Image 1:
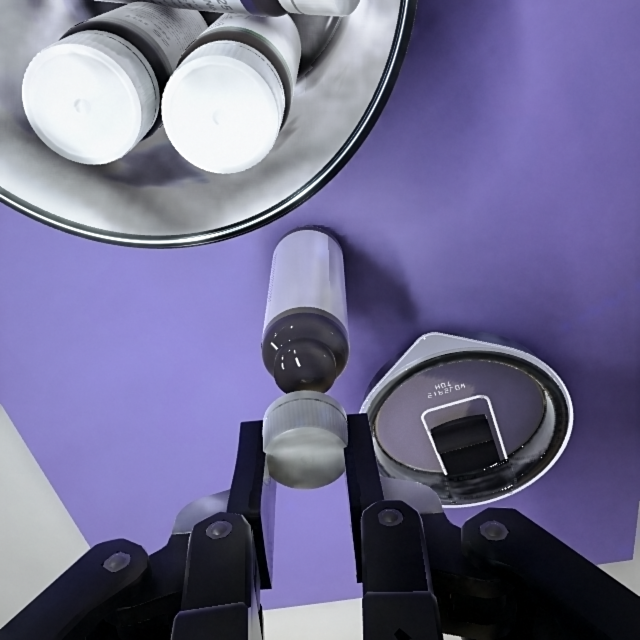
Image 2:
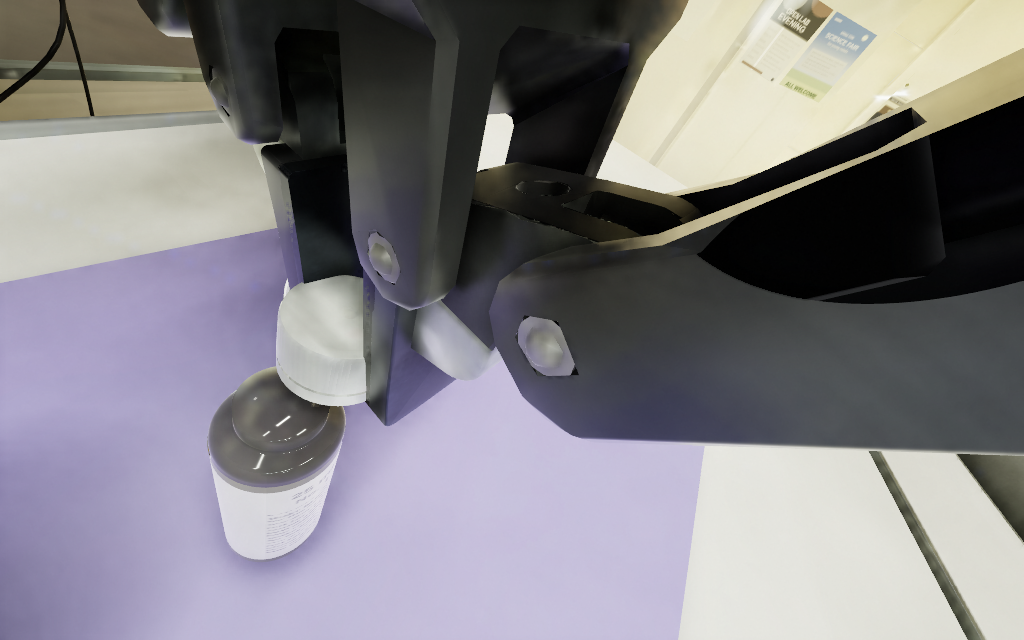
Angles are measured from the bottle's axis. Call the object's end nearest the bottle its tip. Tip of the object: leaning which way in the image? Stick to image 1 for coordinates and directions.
Left

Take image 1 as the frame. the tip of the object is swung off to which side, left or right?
left

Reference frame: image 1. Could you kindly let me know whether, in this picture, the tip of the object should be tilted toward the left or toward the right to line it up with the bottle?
The tip should be tilted toward the right.

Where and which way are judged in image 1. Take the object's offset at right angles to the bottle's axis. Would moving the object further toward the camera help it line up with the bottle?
Yes
